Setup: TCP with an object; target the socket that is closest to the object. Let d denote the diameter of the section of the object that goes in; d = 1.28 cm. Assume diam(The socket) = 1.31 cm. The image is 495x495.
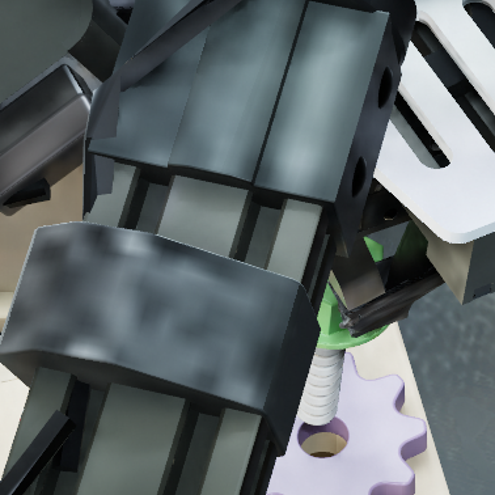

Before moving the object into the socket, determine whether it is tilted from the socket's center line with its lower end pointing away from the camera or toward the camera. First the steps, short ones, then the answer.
If it were straight, the object would be seen about 33° from end-on
It's seen about 38° from end-on
Its upper end leans 38 - 33 = 5° away from the camera, so its lower end points toward the camera
Answer: toward
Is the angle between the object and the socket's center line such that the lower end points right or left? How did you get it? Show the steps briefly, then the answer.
Lower end at (313, 409)
30 mm back along its center line: (323, 336)
If it were straight, that would be at (308, 344)
The difference has a component of 15.4 px right
At about 4.01 px/mm, that's 15.4 / 4.01 = 3.8 mm
Its upper end leans asin(3.8 / 30) = 7° that way, so its lower end points left
Answer: left
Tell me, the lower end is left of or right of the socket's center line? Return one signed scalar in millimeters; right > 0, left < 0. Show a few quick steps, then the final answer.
Lower end at (313, 409), socket at (323, 436)
Gap along the axis ≈ 7.2 mm
Pushed straight in, it lands at (315, 424)
Its miss has a component of 7.0 px left
Scale that way ≈ 3.87 px/mm
Offset = 7.0 / 3.87 = 1.8 mm
Answer: -1.8
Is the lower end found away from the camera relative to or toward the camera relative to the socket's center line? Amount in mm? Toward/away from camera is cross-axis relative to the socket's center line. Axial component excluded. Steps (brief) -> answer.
Lower end at (313, 409), socket at (323, 436)
Gap along the axis ≈ 7.2 mm
Pushed straight in, it lands at (315, 424)
Its miss has a component of 12.0 px away from the camera
Scale that way ≈ 3.26 px/mm
Offset = 12.0 / 3.26 = 3.7 mm
Answer: away, 3.7 mm
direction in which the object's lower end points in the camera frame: [-0.12, 0.60, 0.79]
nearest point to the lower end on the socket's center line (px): (321, 421)
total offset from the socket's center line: 4.1 mm
